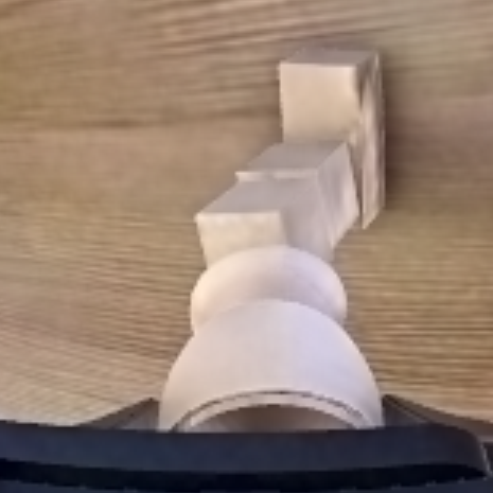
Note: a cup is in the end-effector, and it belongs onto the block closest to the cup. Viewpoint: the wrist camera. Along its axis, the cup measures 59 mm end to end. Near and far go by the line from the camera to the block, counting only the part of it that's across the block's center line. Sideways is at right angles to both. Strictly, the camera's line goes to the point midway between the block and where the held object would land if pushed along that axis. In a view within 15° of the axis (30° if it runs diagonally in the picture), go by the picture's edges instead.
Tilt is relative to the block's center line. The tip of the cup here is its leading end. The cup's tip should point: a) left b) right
b
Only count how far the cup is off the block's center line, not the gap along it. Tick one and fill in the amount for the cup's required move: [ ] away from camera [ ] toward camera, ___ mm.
Away from camera, 9.8 mm
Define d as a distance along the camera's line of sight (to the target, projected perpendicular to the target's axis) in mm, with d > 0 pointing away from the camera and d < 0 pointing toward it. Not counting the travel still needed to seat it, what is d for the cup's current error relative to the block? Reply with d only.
-9.8
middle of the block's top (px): (245, 260)
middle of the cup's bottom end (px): (268, 308)
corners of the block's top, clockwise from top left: (191, 215), (278, 212), (299, 304), (214, 301)
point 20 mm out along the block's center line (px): (212, 291)
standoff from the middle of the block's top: 20.9 mm
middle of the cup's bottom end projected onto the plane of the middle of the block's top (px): (299, 272)
